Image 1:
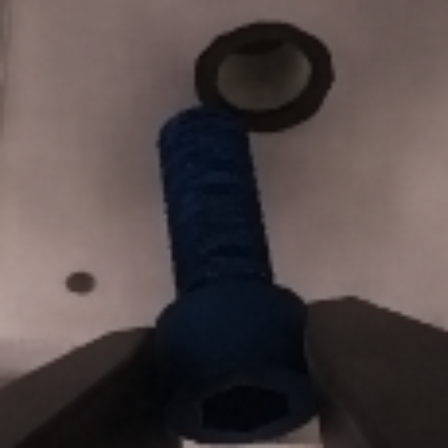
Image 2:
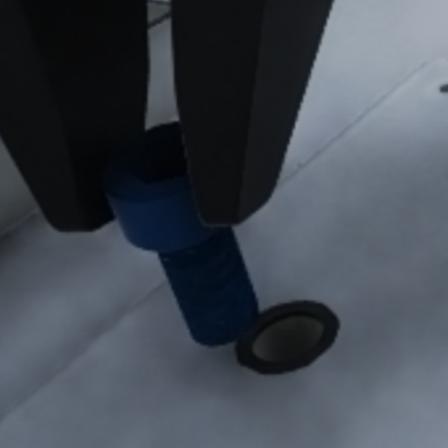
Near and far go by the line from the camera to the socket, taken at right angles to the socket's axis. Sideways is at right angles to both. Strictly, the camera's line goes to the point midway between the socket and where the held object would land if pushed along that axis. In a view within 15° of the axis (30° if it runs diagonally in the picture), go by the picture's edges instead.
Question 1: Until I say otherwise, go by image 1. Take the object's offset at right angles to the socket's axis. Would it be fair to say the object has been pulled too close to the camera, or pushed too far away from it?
pushed
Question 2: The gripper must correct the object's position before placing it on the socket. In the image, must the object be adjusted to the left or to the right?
To the right
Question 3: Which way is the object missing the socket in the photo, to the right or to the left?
It's missing it to the left.
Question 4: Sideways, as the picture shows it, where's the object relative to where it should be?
Too far left
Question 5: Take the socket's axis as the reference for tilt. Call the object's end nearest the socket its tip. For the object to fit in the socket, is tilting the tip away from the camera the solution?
Yes
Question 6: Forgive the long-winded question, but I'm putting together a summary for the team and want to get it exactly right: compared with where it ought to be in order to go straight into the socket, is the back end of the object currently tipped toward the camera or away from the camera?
Away
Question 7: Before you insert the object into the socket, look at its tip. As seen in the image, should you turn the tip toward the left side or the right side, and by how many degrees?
The right side, 2 degrees
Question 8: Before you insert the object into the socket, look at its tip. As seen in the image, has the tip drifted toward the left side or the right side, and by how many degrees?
The left side, 2 degrees
